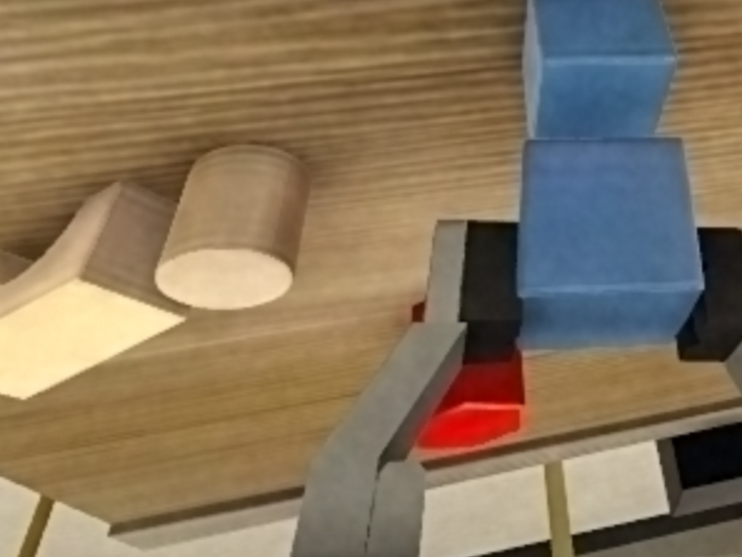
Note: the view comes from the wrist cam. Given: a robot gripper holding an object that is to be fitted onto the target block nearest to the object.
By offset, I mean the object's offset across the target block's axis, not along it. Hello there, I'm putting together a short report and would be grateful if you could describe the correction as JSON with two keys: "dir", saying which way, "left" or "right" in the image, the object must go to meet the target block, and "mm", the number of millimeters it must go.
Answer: {"dir": "right", "mm": 3}

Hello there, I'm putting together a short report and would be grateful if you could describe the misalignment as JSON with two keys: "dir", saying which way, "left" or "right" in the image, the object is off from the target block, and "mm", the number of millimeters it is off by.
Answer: {"dir": "left", "mm": 3}

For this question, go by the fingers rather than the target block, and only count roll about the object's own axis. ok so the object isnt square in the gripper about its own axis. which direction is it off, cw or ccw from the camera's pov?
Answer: ccw

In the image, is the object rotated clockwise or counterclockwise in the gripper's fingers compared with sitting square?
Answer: counterclockwise

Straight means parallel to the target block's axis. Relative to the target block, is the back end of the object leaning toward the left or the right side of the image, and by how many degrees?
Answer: Toward the left side, 7.2 degrees

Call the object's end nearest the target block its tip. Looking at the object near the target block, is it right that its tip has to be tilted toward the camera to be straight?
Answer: No

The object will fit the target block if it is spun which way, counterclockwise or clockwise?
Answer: clockwise

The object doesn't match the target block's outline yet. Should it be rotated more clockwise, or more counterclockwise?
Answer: It should be rotated more clockwise.

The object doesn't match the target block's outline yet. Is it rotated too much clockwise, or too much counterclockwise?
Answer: It's rotated too much counterclockwise.
